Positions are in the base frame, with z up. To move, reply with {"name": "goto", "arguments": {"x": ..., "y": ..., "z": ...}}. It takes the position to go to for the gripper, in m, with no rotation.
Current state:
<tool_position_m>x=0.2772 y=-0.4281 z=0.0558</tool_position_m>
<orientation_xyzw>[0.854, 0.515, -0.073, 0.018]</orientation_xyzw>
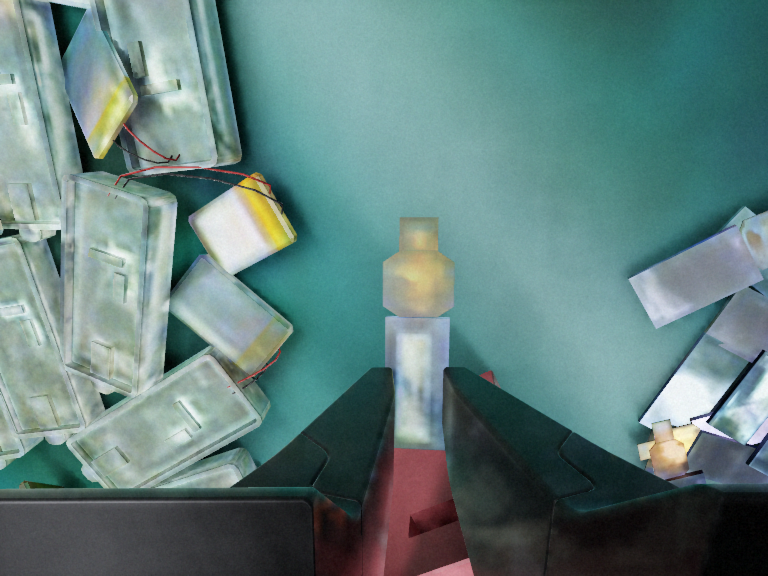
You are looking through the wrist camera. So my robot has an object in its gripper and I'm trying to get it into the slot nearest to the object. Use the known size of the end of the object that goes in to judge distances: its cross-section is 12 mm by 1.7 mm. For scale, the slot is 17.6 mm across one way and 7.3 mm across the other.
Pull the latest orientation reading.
[0.854, 0.515, -0.073, 0.018]
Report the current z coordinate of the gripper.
0.0558 m
